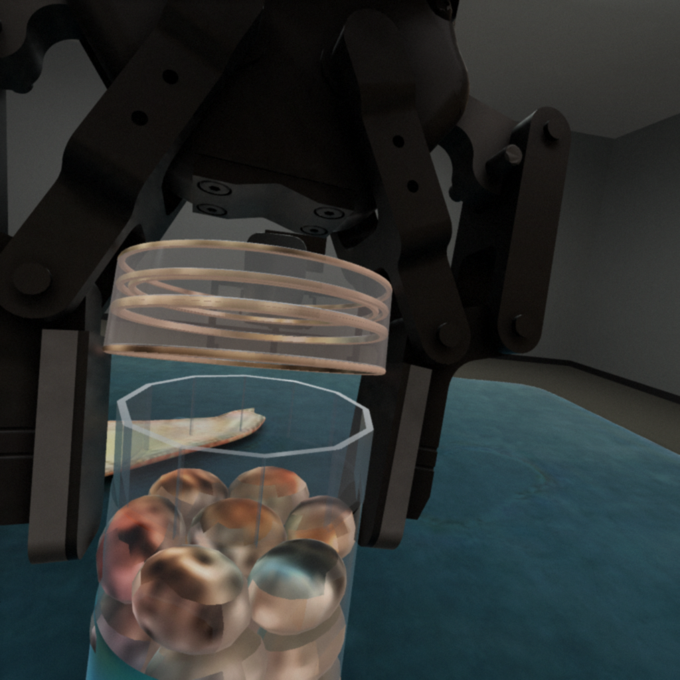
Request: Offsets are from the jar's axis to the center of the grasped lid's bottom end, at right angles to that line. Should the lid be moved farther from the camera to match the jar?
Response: No
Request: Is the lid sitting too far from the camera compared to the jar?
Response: Yes
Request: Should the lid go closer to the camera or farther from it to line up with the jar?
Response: Closer
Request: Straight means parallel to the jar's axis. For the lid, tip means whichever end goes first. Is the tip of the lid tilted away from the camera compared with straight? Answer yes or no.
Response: no
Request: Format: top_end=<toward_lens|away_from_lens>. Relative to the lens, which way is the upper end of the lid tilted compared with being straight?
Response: top_end=away_from_lens
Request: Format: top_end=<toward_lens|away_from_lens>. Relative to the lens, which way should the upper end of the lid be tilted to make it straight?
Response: top_end=toward_lens
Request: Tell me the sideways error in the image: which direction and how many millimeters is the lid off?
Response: Left, 0.9 mm
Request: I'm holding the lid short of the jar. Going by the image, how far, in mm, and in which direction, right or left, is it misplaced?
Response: 0.9 mm, left
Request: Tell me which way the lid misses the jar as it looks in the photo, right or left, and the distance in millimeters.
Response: Left, 0.9 millimeters
